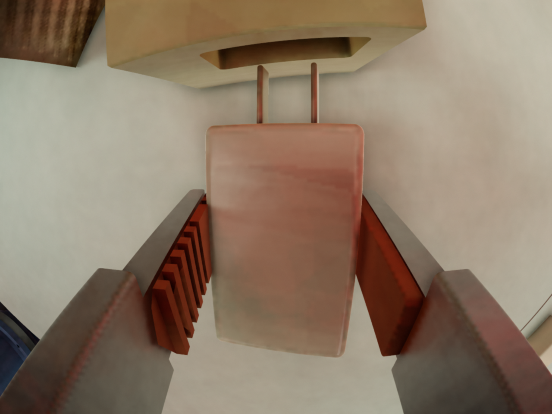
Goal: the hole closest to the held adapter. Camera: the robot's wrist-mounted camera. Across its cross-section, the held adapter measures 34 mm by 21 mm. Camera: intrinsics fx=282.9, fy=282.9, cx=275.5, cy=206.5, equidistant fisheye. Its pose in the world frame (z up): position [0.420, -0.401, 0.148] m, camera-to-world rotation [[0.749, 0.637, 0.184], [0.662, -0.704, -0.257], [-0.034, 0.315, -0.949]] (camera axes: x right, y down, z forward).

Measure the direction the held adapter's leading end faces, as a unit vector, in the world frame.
[-0.65, 0.74, -0.14]
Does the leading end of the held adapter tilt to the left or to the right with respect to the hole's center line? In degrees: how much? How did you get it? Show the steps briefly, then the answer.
Leading end at x=288, y=66
50 mm back along its center line: x=286, y=268
If it were straight, that would be at x=306, y=256
The difference has a component of 20.2 px to the left
At about 3.75 px/mm, that's 20.2 / 3.75 = 5.4 mm
Its back end leans asin(5.4 / 50) = 6° that way, so its leading end points to the right
Answer: 6 degrees right
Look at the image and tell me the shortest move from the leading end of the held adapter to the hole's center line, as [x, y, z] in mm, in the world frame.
[-0.3, -0.3, 2.9]
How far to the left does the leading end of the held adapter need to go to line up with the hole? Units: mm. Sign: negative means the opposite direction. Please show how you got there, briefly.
Leading end at x=288, y=66, hole at x=285, y=52
Gap along the axis ≈ 3.0 mm
Pushed straight in, it lands at x=287, y=55
Its miss has a component of 1.4 px to the right
Scale that way ≈ 4.26 px/mm
Offset = 1.4 / 4.26 = 0.3 mm
Answer: 0.3
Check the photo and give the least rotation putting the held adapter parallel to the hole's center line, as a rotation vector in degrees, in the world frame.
[5, 6, 6]
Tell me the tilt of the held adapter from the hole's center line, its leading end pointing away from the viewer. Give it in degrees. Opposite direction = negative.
8
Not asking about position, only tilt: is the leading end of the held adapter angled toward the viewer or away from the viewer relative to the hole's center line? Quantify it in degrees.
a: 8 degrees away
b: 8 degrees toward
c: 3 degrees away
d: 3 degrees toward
a
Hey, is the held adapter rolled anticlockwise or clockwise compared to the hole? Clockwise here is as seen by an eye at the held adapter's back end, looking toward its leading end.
Anticlockwise
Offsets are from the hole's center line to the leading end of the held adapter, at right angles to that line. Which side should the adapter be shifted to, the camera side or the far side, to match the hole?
The camera side, 2.9 mm.
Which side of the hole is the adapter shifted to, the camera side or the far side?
The far side, 2.9 mm.
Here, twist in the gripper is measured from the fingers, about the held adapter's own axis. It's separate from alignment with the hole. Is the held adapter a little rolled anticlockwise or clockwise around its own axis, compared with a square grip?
Anticlockwise
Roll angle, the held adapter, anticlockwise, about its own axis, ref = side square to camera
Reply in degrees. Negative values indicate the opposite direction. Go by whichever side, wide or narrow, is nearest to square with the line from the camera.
10
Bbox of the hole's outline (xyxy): [196, 37, 373, 70]
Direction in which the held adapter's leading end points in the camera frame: [0.01, -0.98, -0.18]
